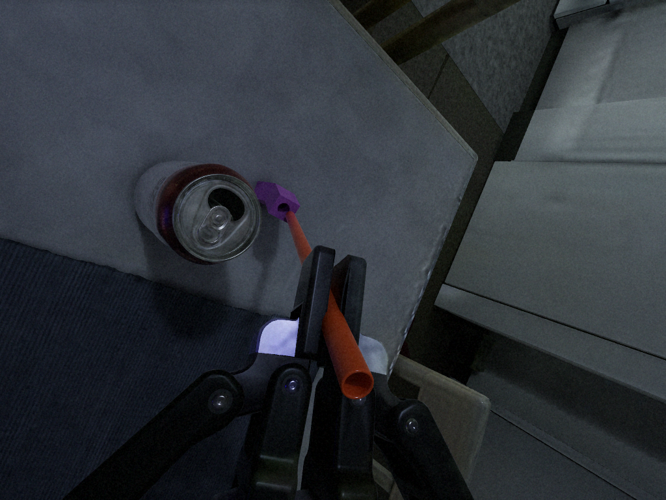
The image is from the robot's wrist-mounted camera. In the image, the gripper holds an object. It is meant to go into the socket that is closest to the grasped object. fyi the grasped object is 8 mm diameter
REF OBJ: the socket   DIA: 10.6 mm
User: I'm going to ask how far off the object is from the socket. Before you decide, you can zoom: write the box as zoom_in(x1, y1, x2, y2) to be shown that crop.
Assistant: zoom_in(240, 170, 340, 270)
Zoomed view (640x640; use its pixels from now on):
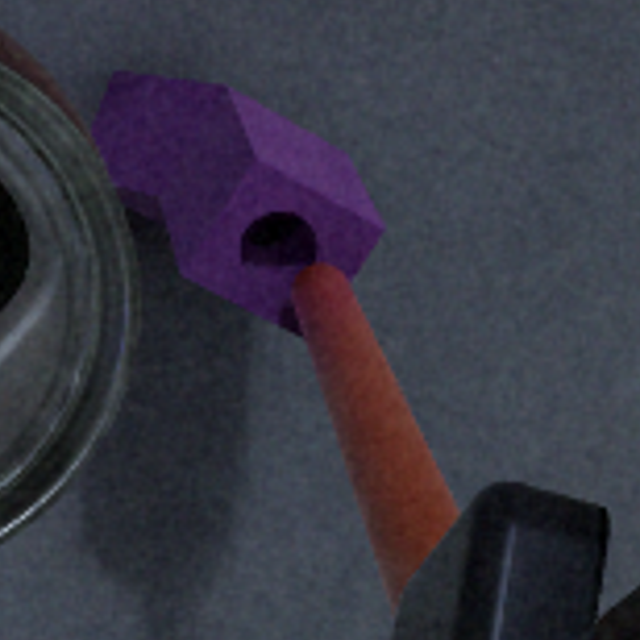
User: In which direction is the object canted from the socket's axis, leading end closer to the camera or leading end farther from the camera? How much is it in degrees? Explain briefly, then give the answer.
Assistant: Leading end at [320, 292]
50 mm back along its center line: [350, 367]
If it were straight, that would be at [387, 454]
The difference has a component of 89.7 px closer to the camera
At about 7.76 px/mm, that's 89.7 / 7.76 = 11.6 mm
Its back end leans asin(11.6 / 50) = 13° that way, so its leading end points farther from the camera
Answer: 13 degrees farther
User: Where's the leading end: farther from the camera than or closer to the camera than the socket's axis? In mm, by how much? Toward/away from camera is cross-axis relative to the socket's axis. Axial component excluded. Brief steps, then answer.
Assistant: Leading end at [320, 292], socket at [278, 248]
Gap along the axis ≈ 3.7 mm
Pushed straight in, it lands at [316, 281]
Its miss has a component of 44.2 px farther from the camera
Scale that way ≈ 6.84 px/mm
Offset = 44.2 / 6.84 = 6.5 mm
Answer: 6.5 mm farther
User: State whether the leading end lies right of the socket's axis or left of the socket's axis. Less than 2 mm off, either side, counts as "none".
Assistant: right
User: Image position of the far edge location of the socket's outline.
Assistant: [292, 282]
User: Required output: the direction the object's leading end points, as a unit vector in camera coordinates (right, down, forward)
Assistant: [-0.19, -0.27, 0.95]
